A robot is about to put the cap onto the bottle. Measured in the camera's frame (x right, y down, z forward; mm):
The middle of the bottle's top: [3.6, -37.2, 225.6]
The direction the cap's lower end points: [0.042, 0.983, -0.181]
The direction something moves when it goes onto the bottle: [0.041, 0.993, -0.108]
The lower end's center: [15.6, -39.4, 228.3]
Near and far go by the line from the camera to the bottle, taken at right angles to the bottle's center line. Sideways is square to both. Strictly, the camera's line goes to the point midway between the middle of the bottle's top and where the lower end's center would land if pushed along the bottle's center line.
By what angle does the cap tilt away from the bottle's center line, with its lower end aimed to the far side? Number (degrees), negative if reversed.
-4
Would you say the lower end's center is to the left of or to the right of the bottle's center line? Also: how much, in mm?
Right, 11.9 mm
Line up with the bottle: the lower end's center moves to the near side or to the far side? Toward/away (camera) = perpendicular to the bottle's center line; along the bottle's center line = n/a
Near side
